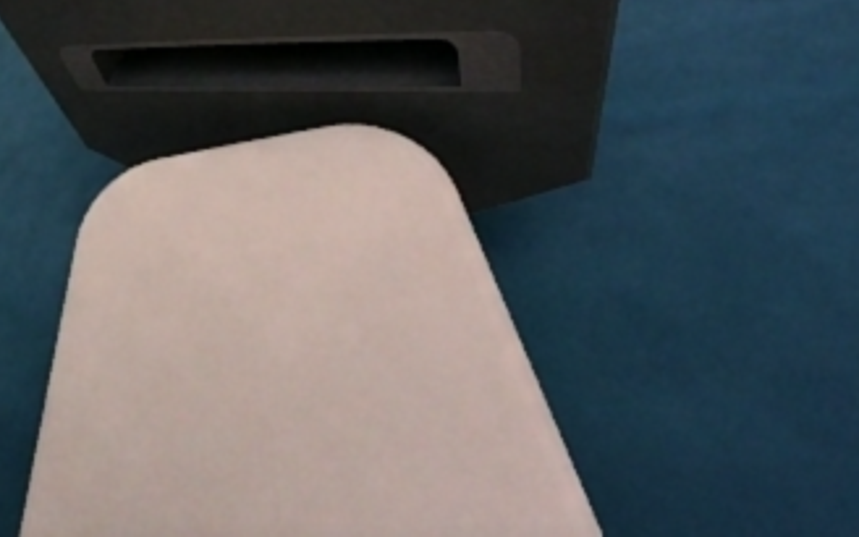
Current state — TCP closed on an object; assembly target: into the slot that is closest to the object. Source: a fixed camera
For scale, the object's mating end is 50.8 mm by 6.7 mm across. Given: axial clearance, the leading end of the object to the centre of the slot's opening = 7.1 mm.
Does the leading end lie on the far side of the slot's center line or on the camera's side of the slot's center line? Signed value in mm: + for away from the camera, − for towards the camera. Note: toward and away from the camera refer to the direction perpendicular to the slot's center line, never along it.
11.2
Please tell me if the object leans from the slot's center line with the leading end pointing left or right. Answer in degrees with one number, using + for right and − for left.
-13
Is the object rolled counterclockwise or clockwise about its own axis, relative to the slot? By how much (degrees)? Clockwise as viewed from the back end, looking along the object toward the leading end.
Counterclockwise, 2°
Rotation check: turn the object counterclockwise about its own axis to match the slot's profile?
No
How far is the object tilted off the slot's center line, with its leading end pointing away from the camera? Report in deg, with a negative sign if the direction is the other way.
8
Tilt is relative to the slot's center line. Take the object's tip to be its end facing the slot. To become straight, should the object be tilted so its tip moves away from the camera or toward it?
It should be tilted so its tip moves toward the camera.
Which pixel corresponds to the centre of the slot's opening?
x=249, y=65
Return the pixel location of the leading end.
x=243, y=151
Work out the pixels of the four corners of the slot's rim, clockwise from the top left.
x=86, y=49, x=458, y=35, x=461, y=86, x=107, y=86
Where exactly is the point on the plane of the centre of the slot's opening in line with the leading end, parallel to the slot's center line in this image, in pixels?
x=252, y=114
